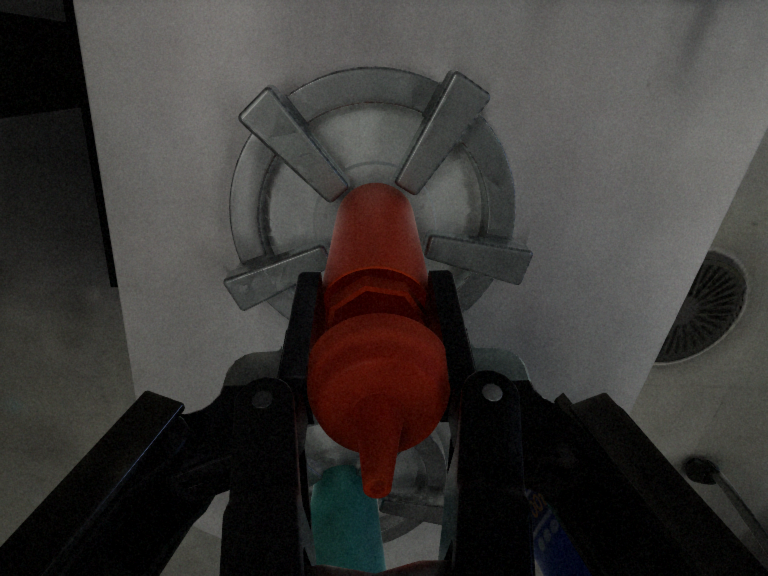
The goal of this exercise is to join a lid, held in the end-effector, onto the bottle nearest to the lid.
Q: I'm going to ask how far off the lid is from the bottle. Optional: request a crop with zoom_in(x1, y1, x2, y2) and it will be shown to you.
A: zoom_in(180, 200, 540, 560)
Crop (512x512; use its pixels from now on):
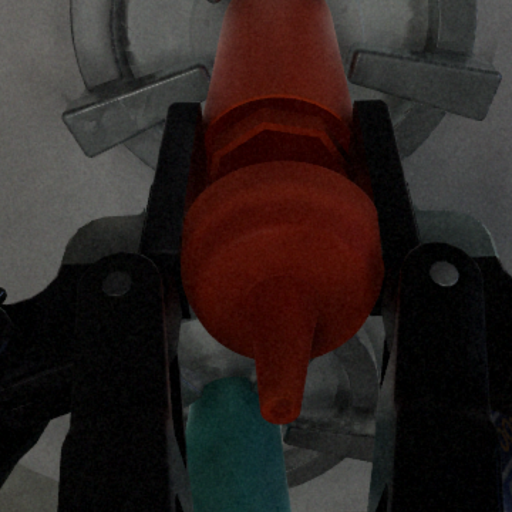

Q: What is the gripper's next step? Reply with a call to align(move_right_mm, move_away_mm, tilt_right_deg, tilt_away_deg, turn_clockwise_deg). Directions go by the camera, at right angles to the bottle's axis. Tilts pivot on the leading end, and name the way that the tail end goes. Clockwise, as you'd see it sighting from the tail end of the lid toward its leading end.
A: align(0.2, -2.7, 1, 0, 0)
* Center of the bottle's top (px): (279,189)
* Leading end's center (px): (282,247)
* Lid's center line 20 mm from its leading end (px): (286,334)
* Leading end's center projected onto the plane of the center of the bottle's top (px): (279,201)
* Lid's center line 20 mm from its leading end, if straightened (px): (289,334)
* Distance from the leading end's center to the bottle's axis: 0.27 cm
